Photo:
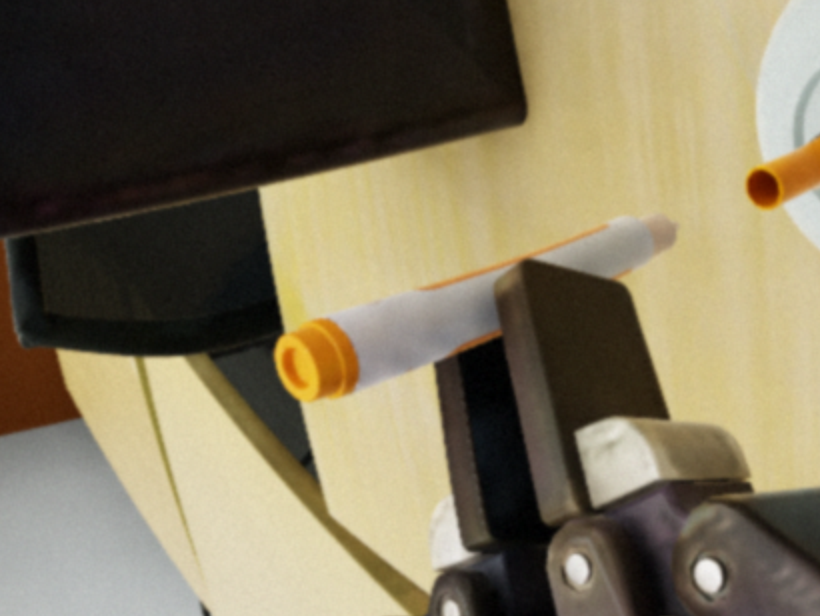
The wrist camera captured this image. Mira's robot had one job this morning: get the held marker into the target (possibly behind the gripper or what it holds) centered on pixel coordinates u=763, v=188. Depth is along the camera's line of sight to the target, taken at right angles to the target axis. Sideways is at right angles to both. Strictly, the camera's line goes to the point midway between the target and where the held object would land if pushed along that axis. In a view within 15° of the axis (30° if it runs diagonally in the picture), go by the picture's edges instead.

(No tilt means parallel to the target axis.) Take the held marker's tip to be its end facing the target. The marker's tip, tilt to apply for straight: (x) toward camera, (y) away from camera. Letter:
x

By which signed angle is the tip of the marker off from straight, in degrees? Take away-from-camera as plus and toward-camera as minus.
+13.5°

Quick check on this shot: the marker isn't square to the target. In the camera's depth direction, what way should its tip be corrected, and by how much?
Toward the camera, 13.5°

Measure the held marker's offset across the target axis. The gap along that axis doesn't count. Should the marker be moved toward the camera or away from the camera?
toward the camera
